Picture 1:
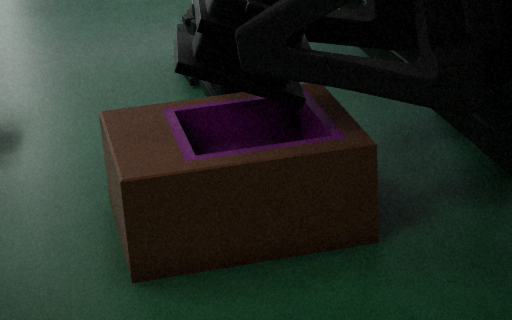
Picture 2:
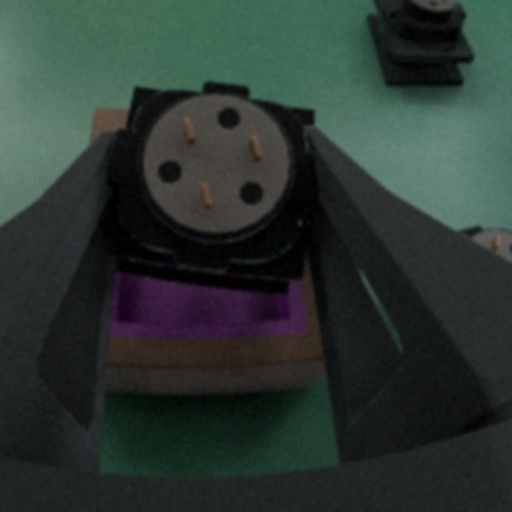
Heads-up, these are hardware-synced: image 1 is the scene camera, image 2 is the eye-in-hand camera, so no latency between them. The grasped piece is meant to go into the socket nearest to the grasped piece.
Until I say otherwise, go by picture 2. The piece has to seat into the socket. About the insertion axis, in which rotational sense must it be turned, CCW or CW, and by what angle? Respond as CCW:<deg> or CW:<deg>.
CCW:9
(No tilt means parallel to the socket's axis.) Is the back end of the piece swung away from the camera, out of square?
No
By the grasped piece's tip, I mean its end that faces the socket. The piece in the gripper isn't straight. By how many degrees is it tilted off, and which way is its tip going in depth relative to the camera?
22°, tip away from the camera
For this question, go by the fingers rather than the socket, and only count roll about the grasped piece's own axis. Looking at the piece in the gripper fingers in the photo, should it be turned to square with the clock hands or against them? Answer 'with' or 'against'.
against
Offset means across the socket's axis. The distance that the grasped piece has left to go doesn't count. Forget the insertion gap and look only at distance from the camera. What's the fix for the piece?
Move it toward the camera.
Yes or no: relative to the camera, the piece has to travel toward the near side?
Yes
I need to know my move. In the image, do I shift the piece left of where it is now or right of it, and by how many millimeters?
Left of it, 2.5 mm
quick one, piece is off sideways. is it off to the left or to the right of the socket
to the right
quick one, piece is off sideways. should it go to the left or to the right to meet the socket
to the left
